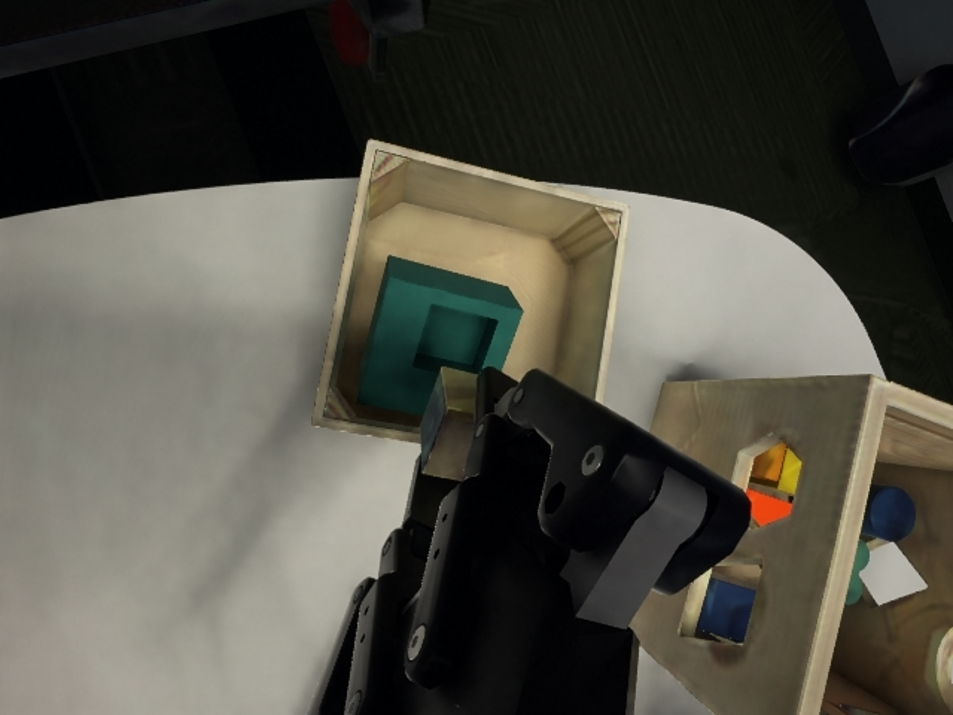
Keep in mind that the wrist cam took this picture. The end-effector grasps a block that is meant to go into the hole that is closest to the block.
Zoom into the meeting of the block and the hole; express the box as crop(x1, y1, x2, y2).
crop(370, 280, 590, 500)
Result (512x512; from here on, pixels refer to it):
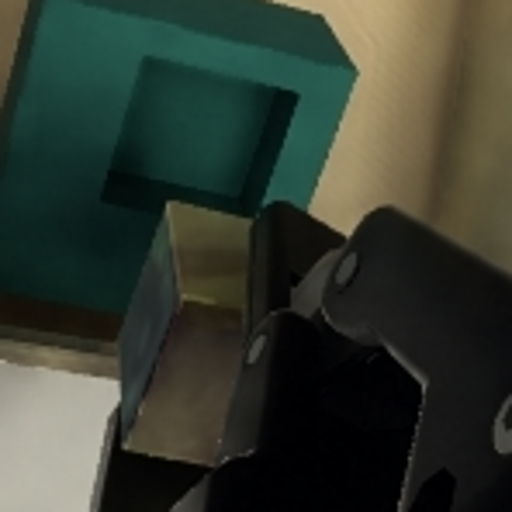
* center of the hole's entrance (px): [199, 148]
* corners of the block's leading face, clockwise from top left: [168, 197], [335, 238], [275, 376], [115, 342]
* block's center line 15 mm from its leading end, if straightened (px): [237, 341]
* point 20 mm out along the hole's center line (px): [212, 193]
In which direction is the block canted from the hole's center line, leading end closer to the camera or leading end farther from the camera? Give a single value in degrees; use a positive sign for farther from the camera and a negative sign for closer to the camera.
-2
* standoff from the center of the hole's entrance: 45 mm
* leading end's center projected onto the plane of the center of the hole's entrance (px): [192, 172]
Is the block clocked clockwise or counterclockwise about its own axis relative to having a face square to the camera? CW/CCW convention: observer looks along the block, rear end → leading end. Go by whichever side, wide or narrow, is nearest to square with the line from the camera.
clockwise
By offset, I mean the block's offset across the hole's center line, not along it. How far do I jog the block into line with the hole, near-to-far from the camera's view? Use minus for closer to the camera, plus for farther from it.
-5 mm
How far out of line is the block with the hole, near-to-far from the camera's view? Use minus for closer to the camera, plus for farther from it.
+5 mm
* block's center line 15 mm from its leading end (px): [234, 344]
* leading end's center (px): [224, 291]
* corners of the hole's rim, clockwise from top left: [142, 54], [301, 93], [251, 234], [99, 202]
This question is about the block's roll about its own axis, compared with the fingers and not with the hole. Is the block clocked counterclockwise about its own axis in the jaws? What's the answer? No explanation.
yes
